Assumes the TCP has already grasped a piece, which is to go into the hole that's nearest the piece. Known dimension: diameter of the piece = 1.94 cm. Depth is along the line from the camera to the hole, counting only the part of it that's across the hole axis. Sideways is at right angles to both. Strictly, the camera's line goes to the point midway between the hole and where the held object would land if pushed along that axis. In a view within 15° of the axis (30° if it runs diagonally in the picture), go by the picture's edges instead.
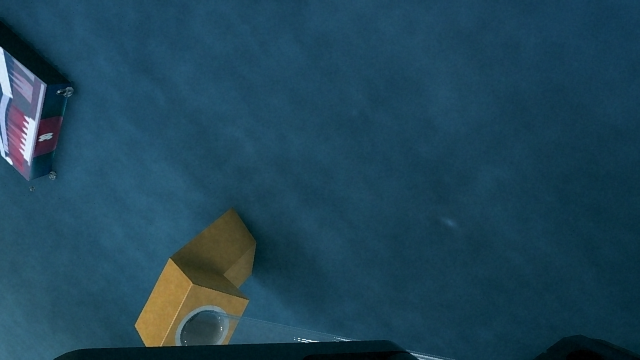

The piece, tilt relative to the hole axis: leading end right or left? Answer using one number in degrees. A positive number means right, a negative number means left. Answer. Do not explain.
-19
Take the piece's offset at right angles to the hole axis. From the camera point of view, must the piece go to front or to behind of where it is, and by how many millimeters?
To behind, 4.3 mm
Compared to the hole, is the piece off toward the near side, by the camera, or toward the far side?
Toward the near side, 4.3 mm.
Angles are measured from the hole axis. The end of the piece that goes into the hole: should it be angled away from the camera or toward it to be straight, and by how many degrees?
Toward the camera, 7°
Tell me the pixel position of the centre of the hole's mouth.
[203, 331]
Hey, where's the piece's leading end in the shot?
[202, 332]
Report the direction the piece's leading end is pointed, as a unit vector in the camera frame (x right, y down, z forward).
[-0.74, 0.08, 0.67]
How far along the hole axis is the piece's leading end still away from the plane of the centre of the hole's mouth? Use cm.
0.58 cm
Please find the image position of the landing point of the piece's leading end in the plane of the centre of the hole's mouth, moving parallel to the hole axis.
[197, 326]
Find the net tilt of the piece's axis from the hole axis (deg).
20°
